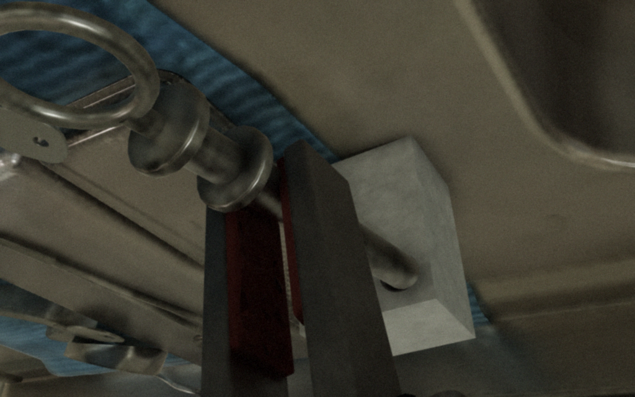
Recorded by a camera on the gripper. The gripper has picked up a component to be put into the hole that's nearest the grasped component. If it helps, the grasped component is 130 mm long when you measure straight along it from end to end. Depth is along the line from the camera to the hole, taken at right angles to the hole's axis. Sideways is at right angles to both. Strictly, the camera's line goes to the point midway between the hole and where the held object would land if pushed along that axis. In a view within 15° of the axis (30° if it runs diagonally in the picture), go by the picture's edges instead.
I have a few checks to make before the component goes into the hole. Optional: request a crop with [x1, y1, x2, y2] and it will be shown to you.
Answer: [340, 230, 490, 380]
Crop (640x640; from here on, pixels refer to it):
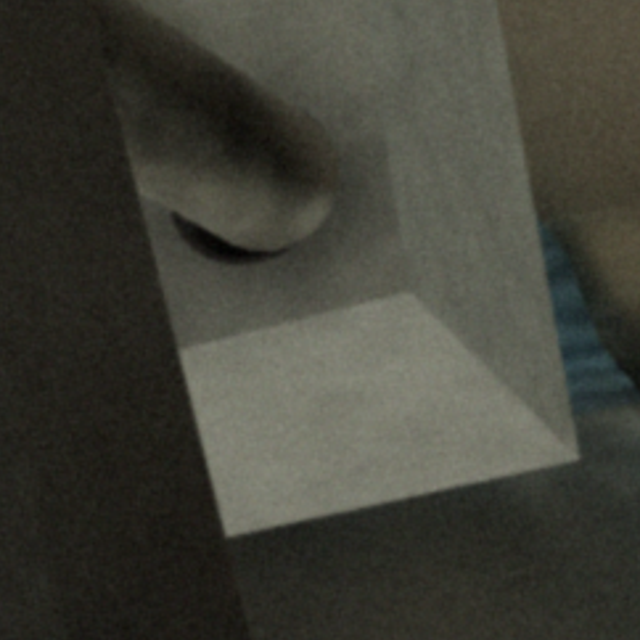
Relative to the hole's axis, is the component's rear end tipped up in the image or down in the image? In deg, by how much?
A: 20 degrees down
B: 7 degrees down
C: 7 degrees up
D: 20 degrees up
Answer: B
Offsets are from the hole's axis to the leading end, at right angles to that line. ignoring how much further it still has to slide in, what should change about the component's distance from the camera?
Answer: make it farther
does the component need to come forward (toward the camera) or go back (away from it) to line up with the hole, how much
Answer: back, 5.1 mm
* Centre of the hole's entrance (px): (251, 182)
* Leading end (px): (281, 186)
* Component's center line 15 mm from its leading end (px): (173, 122)
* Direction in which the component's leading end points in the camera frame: [0.56, 0.36, 0.75]
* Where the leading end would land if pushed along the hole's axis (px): (308, 213)
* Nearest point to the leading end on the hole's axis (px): (223, 154)
